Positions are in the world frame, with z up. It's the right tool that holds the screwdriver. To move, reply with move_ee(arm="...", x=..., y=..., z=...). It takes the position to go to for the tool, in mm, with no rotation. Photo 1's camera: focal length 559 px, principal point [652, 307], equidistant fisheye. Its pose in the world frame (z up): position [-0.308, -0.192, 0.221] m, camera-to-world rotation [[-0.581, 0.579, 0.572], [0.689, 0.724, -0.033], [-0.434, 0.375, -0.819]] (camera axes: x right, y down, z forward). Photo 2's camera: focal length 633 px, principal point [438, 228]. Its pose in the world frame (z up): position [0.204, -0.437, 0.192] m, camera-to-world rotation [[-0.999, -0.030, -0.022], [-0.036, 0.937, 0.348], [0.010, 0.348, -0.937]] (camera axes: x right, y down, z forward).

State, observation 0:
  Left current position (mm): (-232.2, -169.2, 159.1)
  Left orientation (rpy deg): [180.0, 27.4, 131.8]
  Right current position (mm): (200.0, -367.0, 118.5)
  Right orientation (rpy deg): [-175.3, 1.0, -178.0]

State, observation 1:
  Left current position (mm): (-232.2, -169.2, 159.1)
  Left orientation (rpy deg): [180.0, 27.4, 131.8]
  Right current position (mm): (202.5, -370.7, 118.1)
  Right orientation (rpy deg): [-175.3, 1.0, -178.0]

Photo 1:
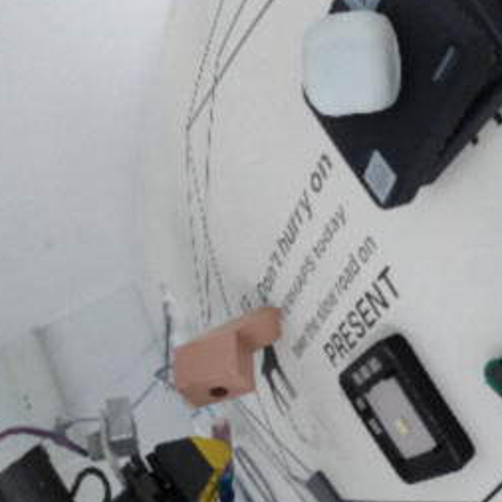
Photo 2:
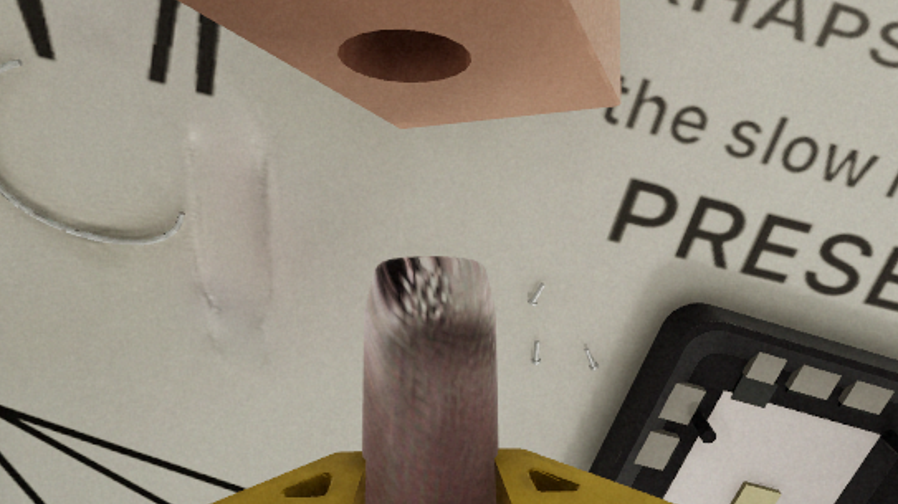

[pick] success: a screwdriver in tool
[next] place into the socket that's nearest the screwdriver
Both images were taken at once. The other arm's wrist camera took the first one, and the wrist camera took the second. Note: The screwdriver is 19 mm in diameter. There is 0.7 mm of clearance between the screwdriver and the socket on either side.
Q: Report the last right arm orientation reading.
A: [-175.3, 1.0, -178.0]
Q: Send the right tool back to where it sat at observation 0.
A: move_ee(arm="right", x=200.0, y=-367.0, z=118.5)
